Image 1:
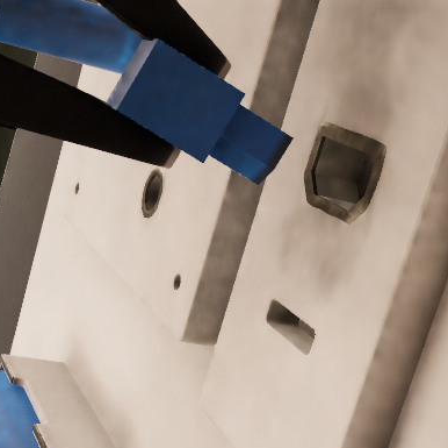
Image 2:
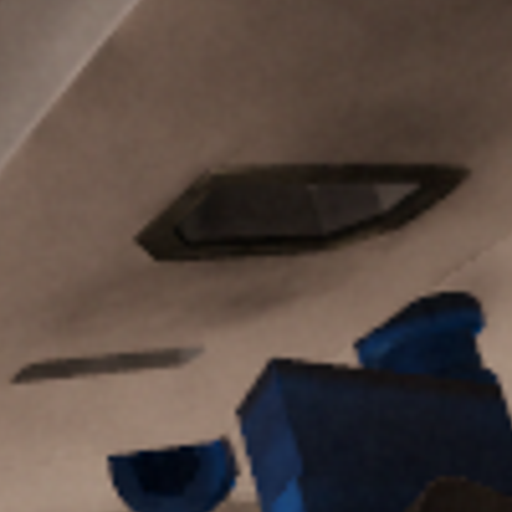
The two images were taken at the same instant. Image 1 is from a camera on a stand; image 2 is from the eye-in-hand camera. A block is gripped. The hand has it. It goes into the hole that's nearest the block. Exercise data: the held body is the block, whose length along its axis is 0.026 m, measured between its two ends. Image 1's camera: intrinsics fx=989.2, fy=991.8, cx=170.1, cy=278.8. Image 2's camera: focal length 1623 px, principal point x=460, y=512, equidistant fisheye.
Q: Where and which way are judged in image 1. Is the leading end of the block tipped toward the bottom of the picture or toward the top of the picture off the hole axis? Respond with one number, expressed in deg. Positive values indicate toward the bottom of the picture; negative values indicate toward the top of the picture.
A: 18
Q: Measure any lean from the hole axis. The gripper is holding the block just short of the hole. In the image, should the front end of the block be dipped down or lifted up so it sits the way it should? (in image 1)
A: up
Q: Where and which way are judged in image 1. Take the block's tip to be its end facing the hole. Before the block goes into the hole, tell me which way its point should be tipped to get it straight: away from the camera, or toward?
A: Away
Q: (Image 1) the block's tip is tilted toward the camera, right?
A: yes
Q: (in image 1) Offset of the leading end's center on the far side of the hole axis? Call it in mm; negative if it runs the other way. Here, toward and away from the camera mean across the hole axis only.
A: -0.4
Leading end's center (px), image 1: x=264, y=157
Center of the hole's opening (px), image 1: x=339, y=174
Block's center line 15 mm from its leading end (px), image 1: x=186, y=108
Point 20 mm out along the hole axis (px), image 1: x=234, y=148
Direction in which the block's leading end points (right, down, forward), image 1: [0.84, 0.48, 0.23]
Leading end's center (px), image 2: x=359, y=411
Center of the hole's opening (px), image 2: x=295, y=215
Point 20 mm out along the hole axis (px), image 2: x=379, y=489
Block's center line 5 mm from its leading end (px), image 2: x=378, y=472
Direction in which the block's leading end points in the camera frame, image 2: [-0.28, -0.83, 0.49]
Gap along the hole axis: 14.5 mm
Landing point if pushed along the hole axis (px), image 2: x=299, y=215
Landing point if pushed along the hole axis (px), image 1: x=340, y=175
